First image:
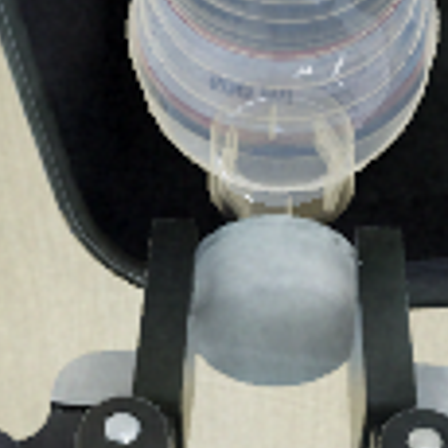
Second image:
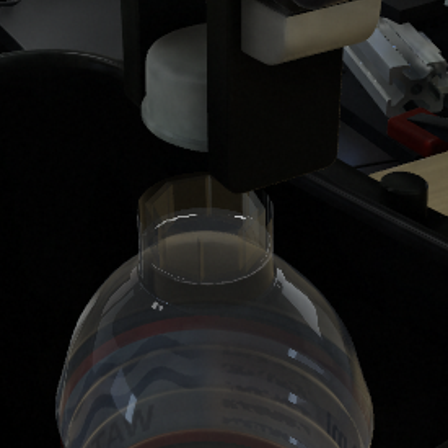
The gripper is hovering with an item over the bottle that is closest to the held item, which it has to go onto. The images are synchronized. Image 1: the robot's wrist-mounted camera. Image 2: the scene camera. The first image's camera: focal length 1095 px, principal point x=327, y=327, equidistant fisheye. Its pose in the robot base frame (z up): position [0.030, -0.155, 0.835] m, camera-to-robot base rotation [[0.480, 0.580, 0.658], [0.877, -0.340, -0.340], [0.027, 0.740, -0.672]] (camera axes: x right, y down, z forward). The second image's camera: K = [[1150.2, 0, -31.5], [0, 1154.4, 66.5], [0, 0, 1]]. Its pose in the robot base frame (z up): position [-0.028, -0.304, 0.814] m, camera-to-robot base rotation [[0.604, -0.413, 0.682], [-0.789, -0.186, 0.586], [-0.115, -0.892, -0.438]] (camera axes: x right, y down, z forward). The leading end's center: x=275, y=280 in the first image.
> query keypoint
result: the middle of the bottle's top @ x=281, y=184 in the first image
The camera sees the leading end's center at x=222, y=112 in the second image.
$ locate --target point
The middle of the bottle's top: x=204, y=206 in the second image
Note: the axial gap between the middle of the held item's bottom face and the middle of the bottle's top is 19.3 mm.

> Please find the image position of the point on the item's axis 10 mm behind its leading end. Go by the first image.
x=275, y=326

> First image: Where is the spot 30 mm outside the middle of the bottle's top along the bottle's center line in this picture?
x=281, y=312

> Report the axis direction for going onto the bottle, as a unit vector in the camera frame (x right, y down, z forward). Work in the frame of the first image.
[-0.03, -0.74, 0.67]

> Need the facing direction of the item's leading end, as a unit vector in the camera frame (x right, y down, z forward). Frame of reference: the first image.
[-0.02, -0.75, 0.66]

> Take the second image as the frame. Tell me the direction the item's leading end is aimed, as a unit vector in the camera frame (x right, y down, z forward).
[0.10, 0.89, 0.44]

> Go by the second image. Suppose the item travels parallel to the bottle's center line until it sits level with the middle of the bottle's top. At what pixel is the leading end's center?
x=224, y=202

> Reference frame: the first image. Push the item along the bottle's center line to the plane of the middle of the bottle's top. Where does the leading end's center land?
x=276, y=201

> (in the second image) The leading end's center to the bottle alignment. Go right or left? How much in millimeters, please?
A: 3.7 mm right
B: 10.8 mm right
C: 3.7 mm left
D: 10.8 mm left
C

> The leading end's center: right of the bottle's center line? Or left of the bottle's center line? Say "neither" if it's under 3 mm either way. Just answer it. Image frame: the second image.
right
